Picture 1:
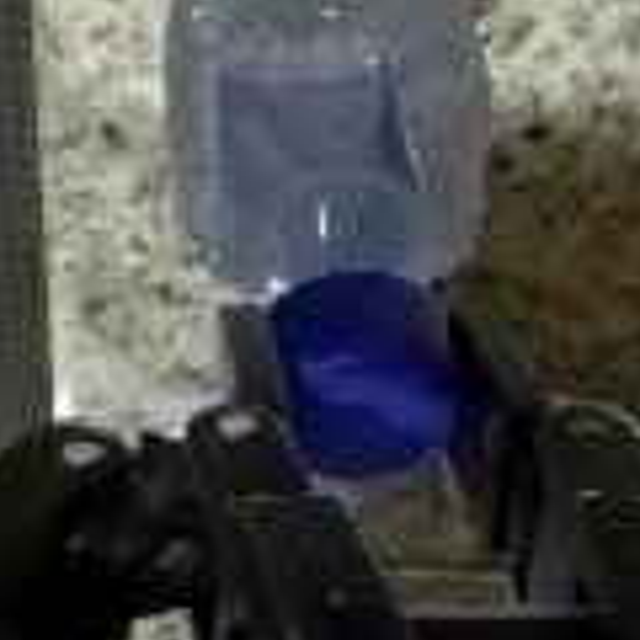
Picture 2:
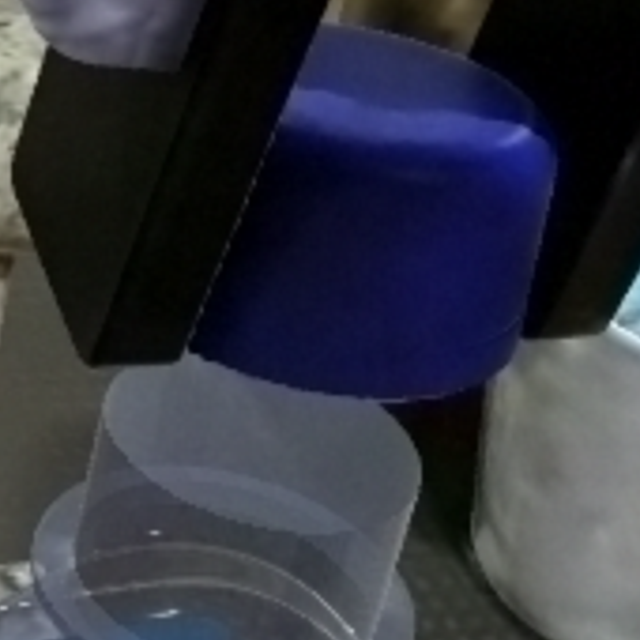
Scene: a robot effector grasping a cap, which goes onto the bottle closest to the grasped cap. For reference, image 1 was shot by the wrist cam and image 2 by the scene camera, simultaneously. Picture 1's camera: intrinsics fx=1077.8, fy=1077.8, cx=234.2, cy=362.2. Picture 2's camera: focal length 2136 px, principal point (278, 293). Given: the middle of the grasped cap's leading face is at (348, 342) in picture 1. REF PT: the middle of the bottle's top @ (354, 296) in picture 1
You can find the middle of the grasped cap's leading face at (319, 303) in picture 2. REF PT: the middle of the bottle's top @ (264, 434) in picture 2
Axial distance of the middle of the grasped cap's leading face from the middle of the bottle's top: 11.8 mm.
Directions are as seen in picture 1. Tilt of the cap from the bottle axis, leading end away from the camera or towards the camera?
Towards

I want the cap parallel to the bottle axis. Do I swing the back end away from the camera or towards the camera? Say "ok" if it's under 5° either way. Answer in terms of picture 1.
ok

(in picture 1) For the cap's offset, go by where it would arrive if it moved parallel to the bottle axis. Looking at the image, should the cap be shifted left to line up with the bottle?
No
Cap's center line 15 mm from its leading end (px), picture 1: (359, 410)
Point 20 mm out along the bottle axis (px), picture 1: (366, 374)
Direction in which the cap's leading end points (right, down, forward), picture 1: [-0.04, -0.69, 0.72]
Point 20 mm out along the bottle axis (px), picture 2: (324, 213)
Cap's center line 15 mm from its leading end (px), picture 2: (355, 123)
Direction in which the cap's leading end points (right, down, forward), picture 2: [-0.17, 0.88, 0.43]
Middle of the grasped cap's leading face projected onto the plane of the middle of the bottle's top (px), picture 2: (284, 429)
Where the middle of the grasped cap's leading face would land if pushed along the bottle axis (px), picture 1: (341, 299)

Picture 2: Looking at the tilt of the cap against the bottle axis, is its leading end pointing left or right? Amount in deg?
Right, 3°

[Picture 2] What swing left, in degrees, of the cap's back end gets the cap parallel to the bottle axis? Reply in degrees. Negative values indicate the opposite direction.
-3
